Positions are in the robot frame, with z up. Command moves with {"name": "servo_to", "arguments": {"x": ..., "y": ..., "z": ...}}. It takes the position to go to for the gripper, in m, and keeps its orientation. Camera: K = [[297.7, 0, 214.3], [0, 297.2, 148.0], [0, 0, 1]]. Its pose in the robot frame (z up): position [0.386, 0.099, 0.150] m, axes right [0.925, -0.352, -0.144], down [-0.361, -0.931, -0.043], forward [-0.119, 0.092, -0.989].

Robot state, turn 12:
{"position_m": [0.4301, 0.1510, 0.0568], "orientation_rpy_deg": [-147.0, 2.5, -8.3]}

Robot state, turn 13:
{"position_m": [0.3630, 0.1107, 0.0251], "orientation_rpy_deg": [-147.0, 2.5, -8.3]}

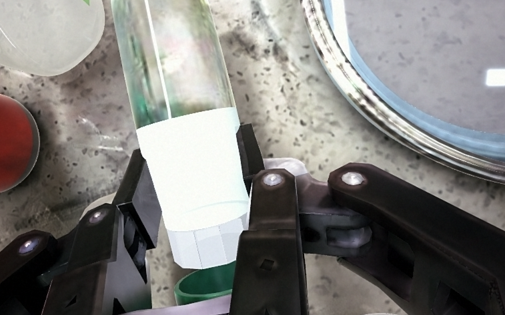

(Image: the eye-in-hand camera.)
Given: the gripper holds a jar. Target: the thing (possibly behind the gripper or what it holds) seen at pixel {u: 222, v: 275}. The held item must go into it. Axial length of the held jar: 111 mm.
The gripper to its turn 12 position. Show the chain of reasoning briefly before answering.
Now at [0.3630, 0.1107, 0.0251]
Move by [0.0671, 0.0403, 0.0317]
x: 0.3630 + 0.0671 = 0.4301
y: 0.1107 + 0.0403 = 0.1510
z: 0.0251 + 0.0317 = 0.0568
Answer: {"name": "servo_to", "arguments": {"x": 0.4301, "y": 0.1510, "z": 0.0568}}
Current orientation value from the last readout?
[-147.0, 2.5, -8.3]
